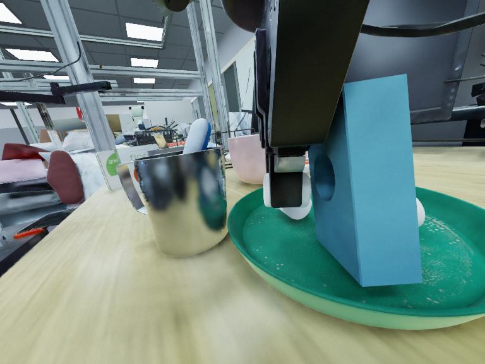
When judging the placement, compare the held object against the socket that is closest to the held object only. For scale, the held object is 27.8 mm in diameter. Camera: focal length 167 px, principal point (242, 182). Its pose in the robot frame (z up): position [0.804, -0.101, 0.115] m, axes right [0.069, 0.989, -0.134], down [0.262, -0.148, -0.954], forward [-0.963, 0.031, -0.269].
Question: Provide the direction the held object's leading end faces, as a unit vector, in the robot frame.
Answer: [0.10, 0.99, -0.12]
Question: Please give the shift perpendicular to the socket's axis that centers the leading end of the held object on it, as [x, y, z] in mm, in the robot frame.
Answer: [21.8, -2.4, 15.8]
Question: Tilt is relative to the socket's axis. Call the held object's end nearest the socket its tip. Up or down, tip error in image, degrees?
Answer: Down 6°
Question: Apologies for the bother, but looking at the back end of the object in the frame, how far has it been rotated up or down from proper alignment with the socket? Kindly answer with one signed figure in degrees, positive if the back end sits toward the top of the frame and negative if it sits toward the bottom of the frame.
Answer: +6°
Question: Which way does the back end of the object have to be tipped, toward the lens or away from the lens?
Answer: Away from the lens
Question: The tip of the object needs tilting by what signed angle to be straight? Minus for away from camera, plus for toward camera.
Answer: +3°
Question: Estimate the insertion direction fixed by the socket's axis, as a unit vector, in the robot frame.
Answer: [0.11, 0.99, 0.00]
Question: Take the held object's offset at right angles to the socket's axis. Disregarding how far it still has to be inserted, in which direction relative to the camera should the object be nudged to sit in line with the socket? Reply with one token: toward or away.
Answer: toward
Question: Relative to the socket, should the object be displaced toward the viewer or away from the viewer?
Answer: Toward the viewer
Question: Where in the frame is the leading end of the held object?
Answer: (305, 189)
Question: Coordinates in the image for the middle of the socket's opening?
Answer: (322, 176)
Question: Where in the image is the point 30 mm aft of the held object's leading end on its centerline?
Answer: (267, 189)
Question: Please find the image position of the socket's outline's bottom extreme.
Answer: (326, 201)
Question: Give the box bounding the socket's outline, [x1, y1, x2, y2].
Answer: [313, 151, 335, 201]
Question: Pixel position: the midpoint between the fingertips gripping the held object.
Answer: (280, 197)
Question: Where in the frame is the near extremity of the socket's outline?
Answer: (334, 174)
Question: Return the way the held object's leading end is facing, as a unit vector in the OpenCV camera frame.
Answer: [1.00, 0.00, -0.03]
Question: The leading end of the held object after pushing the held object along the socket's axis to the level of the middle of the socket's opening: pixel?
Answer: (311, 189)
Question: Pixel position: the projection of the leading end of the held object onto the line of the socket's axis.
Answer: (316, 177)
